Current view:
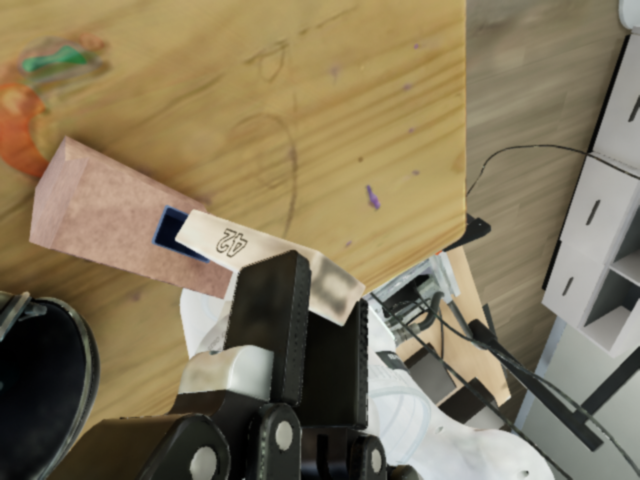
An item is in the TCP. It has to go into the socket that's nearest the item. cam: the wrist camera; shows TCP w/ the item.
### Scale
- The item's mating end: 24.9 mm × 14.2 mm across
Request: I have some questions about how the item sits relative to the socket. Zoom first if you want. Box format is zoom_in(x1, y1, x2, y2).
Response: zoom_in(140, 100, 450, 410)
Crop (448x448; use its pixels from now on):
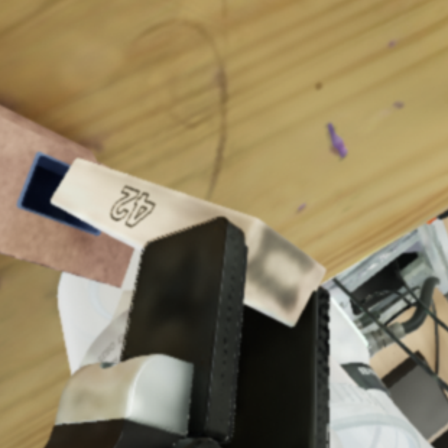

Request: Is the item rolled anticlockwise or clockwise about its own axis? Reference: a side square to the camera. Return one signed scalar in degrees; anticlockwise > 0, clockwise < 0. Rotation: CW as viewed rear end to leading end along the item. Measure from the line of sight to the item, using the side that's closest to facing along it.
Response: -7

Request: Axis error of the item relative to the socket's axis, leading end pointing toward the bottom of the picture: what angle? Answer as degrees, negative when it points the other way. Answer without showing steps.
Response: -7

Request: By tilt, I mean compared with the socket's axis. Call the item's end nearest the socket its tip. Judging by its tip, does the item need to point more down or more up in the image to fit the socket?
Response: down

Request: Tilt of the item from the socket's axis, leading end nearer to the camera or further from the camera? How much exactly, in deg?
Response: further, 3 degrees

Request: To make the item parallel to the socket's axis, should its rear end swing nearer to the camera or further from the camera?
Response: further

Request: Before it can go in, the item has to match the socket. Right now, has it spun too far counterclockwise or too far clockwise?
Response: clockwise

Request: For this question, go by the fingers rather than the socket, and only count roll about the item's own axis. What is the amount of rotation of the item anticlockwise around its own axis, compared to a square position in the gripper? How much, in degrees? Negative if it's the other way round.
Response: +1

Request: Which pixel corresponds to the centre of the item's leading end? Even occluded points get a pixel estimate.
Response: (97, 199)

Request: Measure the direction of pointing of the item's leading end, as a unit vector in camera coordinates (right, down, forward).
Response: [-0.67, -0.20, 0.72]

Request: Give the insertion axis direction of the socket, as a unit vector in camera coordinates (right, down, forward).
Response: [-0.73, -0.09, 0.68]

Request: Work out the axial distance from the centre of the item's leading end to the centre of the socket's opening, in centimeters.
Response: 1.52 cm

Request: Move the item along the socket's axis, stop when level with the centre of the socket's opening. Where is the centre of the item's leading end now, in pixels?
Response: (70, 195)
